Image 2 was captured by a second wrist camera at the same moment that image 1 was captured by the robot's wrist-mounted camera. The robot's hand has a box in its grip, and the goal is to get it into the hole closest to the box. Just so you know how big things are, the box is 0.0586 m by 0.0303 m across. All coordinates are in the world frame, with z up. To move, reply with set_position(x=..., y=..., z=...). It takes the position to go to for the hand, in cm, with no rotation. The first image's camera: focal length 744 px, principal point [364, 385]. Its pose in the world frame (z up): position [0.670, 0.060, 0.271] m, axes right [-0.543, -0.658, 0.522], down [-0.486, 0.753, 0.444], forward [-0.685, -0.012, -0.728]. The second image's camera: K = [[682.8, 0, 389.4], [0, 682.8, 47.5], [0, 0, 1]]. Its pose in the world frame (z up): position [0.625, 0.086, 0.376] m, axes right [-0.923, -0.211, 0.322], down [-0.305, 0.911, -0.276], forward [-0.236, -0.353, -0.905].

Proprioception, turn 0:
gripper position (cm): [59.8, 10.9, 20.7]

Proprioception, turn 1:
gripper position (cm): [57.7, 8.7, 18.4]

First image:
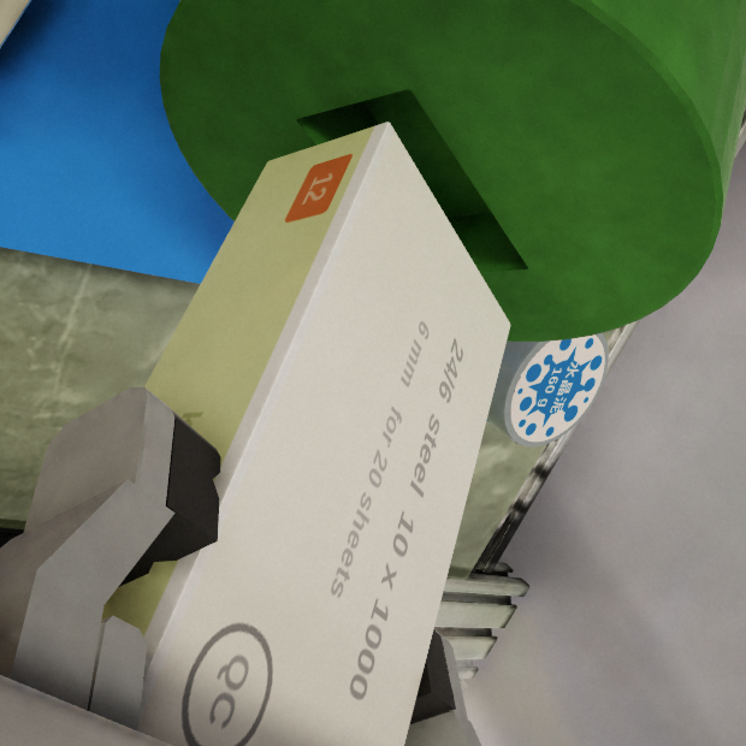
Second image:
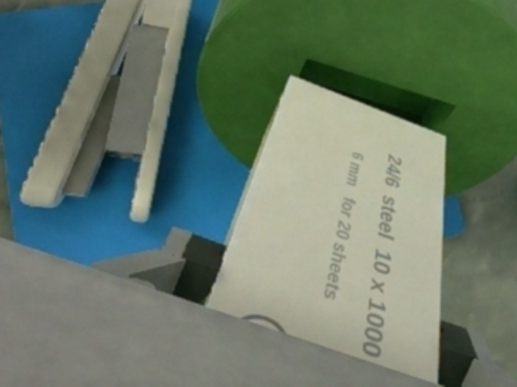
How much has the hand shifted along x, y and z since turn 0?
[-2.1, -2.2, -2.3]
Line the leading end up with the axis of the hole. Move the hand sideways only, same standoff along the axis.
set_position(x=57.1, y=8.9, z=17.9)
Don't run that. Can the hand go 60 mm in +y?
set_position(x=57.7, y=14.7, z=18.4)
